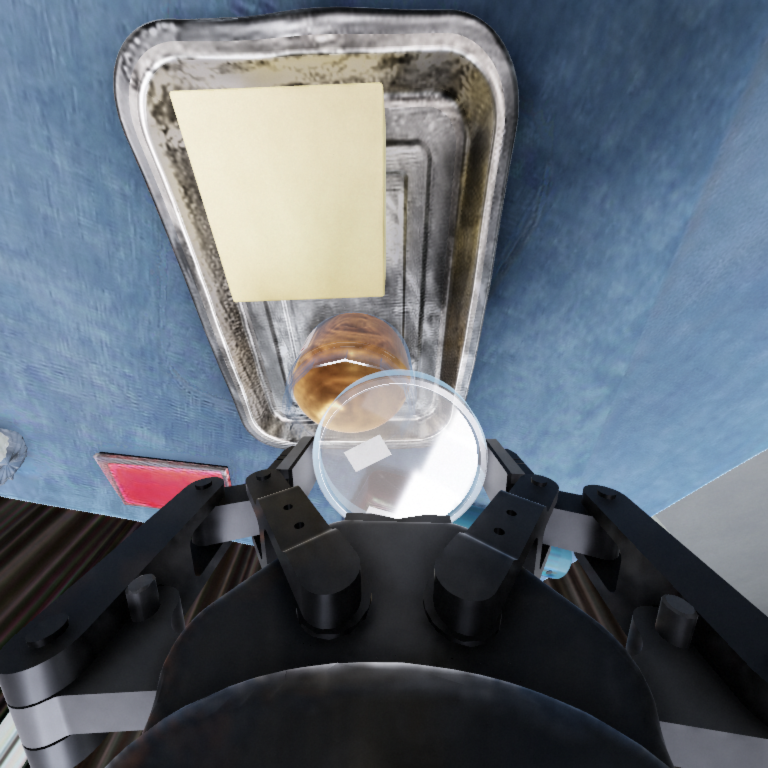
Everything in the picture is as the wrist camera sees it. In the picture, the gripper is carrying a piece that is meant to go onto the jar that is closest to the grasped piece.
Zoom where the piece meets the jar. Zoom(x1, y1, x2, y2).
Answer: zoom(250, 260, 590, 600)
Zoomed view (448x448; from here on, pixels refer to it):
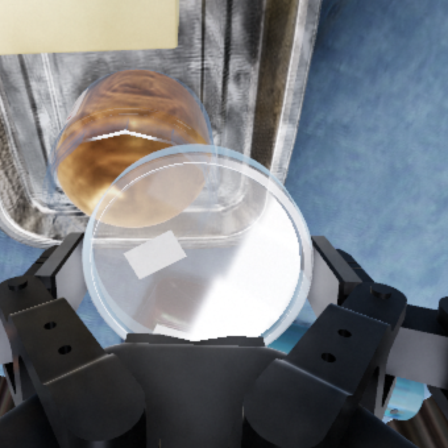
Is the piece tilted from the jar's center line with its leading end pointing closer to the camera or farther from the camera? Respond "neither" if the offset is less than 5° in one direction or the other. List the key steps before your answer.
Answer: Leading end at (196,248)
10 mm back along its center line: (195,260)
If it were straight, that would be at (197,268)
The difference has a component of 6.6 px closer to the camera
At about 1.86 px/mm, that's 6.6 / 1.86 = 3.5 mm
Its back end leans asin(3.5 / 10) = 20° that way, so its leading end points farther from the camera
Final answer: farther
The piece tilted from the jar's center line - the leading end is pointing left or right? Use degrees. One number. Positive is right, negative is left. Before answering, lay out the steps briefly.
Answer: Leading end at (196,248)
10 mm back along its center line: (195,260)
If it were straight, that would be at (197,268)
The difference has a component of 2.4 px left
At about 2.68 px/mm, that's 2.4 / 2.68 = 0.9 mm
Its back end leans asin(0.9 / 10) = 5° that way, so its leading end points right
Final answer: +5
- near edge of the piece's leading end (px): (206,144)
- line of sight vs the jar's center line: 40°
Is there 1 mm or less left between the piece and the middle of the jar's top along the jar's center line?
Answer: no
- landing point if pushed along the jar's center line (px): (193,205)
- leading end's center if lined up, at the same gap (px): (124,248)
